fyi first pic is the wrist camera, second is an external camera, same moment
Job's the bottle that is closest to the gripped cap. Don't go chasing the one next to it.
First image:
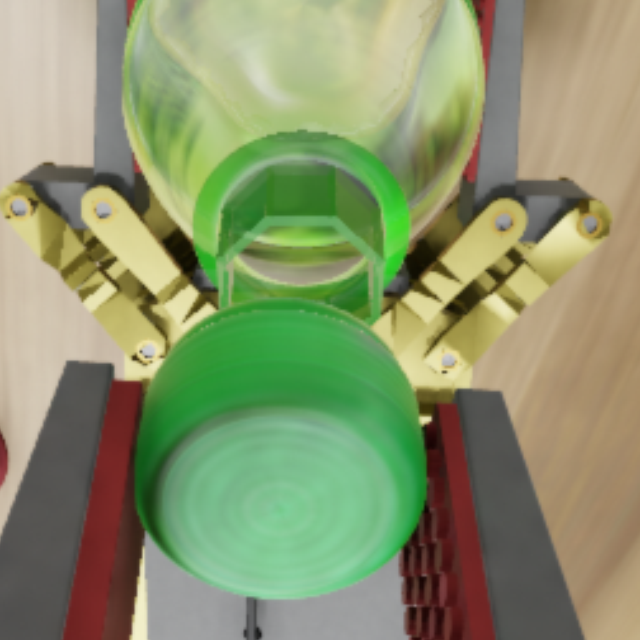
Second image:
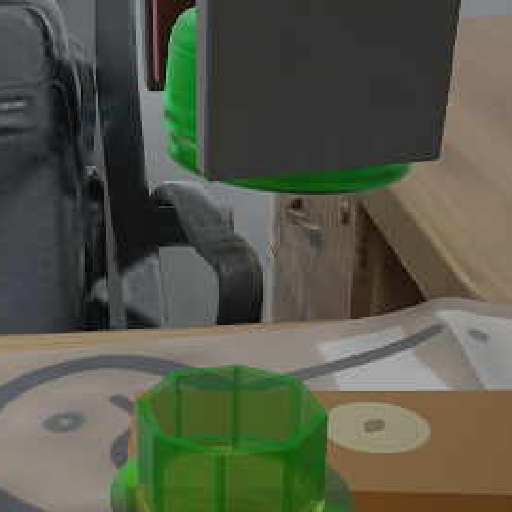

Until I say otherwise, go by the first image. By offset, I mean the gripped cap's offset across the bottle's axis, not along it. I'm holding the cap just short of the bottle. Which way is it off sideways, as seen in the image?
Left.
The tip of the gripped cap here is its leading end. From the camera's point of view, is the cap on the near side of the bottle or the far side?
The near side.
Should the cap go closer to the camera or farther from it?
Farther
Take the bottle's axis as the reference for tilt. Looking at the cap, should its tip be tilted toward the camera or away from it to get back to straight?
toward
